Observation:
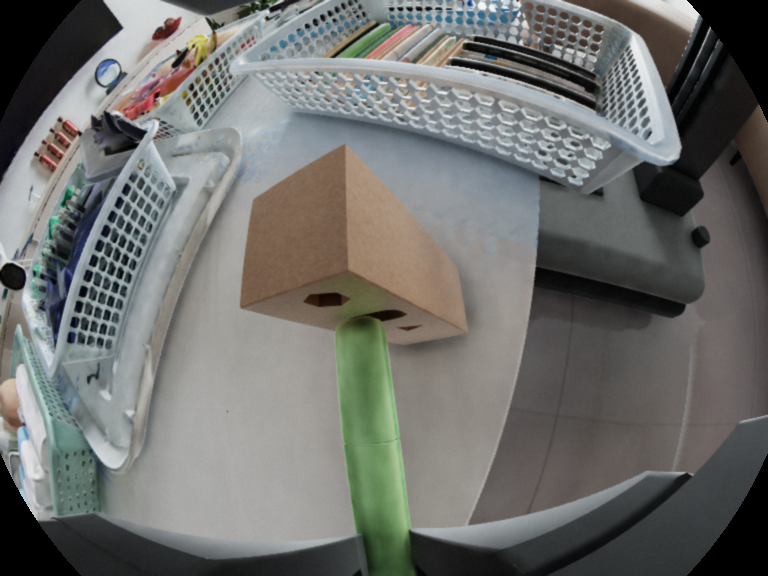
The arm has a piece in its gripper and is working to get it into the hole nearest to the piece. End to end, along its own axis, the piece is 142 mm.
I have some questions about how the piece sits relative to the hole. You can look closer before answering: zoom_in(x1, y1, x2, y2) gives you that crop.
zoom_in(250, 270, 540, 560)
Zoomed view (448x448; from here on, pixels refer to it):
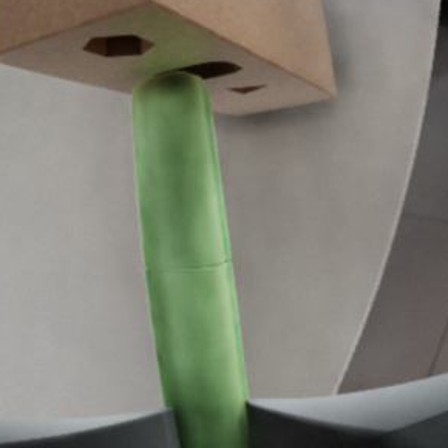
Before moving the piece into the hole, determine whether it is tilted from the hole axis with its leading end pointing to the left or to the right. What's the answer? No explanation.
Left
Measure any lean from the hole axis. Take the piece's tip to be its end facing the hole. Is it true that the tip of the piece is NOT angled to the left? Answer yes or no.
no
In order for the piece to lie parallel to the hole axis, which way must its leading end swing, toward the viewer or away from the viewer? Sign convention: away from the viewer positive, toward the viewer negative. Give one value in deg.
-3
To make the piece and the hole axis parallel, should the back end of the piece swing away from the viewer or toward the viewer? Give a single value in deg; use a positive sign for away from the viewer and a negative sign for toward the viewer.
3
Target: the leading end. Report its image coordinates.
(167, 78)
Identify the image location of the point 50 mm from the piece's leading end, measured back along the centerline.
(194, 324)
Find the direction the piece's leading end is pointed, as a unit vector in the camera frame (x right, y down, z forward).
[-0.11, -0.92, 0.38]
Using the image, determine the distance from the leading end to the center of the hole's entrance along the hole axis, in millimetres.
0.7 mm
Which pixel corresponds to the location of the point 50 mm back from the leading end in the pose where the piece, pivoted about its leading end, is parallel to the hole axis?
(187, 321)
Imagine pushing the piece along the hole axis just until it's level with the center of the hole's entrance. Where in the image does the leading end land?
(167, 75)
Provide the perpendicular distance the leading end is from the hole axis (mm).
6.1 mm
